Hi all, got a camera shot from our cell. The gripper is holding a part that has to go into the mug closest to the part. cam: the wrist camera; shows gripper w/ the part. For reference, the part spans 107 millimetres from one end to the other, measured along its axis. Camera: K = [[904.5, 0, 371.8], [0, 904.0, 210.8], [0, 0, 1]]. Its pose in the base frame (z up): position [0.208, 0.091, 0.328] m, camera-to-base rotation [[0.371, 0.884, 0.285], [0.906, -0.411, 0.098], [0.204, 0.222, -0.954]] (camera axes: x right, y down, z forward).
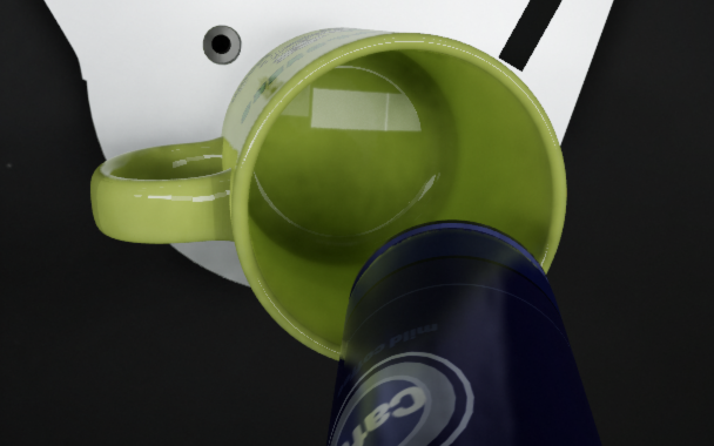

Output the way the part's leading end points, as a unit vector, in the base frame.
[-0.04, 0.28, -0.96]
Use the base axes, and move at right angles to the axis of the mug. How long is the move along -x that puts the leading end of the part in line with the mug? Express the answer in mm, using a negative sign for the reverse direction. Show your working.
Move right ≈ -8.6 mm, along [0.38, 0.93, 0.00]
Move down in the image ≈ -24.2 mm, along [0.93, -0.38, 0.00]
x: -8.6 × 0.38 + -24.2 × 0.93 = -25.8 mm
=> 25.8
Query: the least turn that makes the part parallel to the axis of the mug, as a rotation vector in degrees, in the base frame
[-16, -2, 0]
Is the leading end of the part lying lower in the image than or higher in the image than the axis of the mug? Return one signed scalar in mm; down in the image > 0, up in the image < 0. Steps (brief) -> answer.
Leading end at (450, 313), mug at (406, 209)
Gap along the axis ≈ 10.7 mm
Pushed straight in, it lands at (438, 300)
Its miss has a component of 92.8 px down in the image
Scale that way ≈ 3.84 px/mm
Offset = 92.8 / 3.84 = 24.2 mm
=> 24.2
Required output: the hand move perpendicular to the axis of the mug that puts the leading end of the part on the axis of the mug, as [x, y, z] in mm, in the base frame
[-25.6, 1.2, 0.0]
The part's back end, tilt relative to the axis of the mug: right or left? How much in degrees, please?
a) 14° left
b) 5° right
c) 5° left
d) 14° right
a
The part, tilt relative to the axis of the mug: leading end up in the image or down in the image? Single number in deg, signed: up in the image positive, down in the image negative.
8
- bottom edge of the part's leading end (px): (447, 401)
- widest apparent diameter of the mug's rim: 320 px
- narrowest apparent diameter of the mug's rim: 299 px
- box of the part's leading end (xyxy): [348, 219, 554, 401]
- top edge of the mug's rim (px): (408, 46)
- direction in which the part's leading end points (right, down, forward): [0.04, -0.37, 0.93]
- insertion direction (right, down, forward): [-0.20, -0.22, 0.95]
